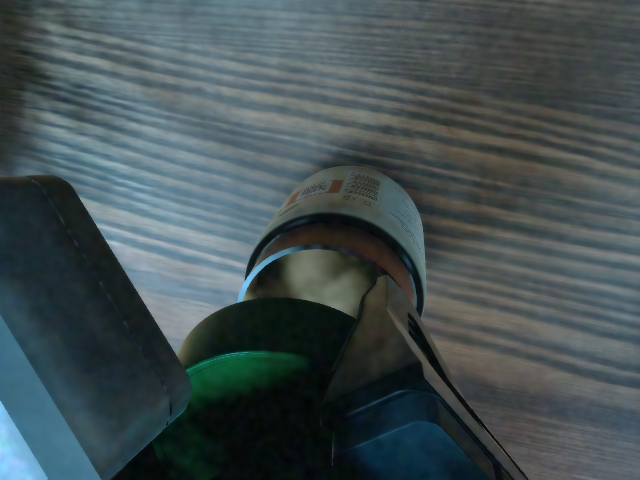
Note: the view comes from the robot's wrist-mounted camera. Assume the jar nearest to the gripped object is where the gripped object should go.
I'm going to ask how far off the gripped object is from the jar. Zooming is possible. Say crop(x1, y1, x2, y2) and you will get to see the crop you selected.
crop(120, 100, 500, 480)
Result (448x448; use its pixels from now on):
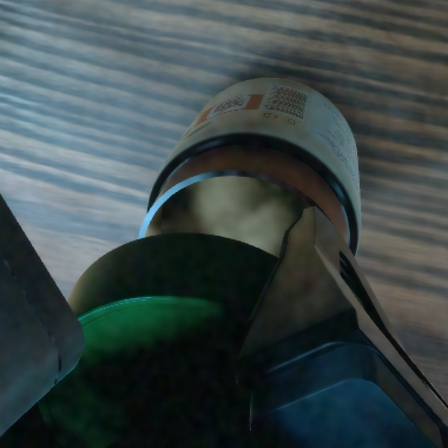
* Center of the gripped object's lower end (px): (200, 346)
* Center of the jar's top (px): (239, 267)
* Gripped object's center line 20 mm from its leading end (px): (185, 414)
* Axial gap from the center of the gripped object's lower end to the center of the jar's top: 28.1 mm
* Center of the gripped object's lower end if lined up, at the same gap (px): (219, 330)
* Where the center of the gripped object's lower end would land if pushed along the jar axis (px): (221, 282)
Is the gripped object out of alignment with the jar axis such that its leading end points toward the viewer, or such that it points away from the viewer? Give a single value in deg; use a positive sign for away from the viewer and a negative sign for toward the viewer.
-4
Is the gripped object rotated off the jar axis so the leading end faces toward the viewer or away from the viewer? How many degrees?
Toward, 4°
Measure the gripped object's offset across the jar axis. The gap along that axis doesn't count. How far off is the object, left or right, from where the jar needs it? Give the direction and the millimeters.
3.4 mm left
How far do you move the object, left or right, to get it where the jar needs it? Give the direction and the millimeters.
3.4 mm right
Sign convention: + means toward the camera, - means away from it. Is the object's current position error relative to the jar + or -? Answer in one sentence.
The error is -.
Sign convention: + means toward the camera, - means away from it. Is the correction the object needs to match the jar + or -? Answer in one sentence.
The correction is +.
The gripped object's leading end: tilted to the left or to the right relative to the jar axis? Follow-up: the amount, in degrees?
Left, 5°
